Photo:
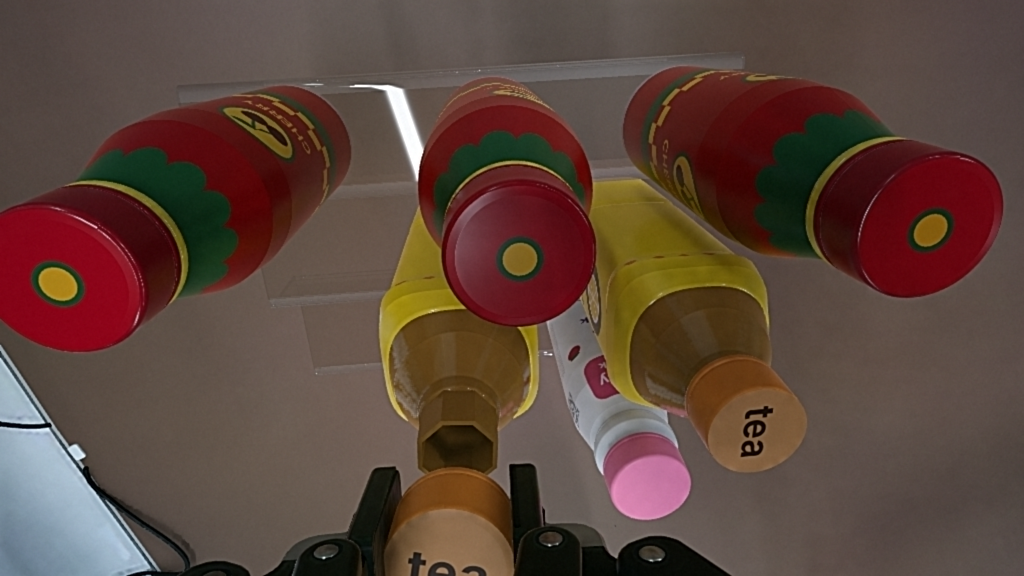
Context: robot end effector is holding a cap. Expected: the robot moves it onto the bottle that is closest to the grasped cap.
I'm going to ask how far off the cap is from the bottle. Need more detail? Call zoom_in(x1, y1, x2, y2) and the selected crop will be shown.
zoom_in(360, 296, 640, 576)
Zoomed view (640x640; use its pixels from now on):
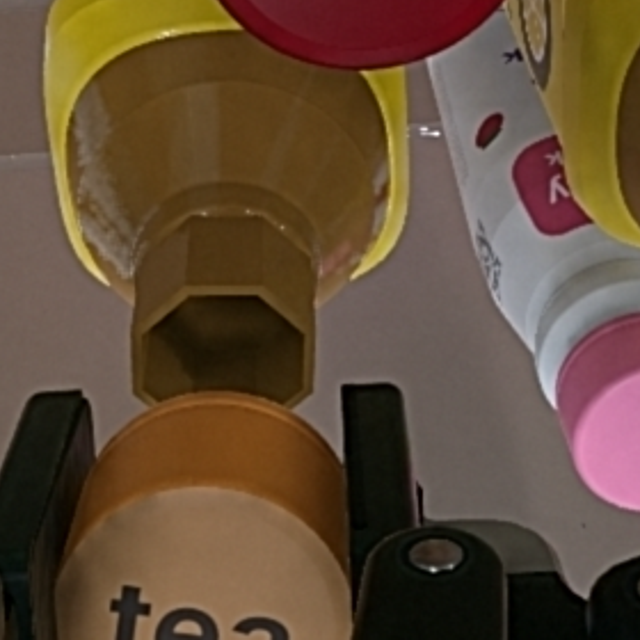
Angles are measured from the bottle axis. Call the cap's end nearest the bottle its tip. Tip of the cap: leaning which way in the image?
Right
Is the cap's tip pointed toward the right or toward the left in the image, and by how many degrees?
Toward the right, 3°
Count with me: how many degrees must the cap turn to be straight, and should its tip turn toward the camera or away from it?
14 degrees, toward the camera.
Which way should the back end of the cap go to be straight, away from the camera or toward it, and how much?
Away from the camera, 14 degrees.
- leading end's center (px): [219, 516]
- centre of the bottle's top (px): [223, 362]
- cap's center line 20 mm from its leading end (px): [203, 625]
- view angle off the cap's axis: 30°
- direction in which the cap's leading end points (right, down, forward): [-0.01, -0.15, 0.99]
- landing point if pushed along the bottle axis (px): [224, 363]
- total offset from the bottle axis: 0.3 mm
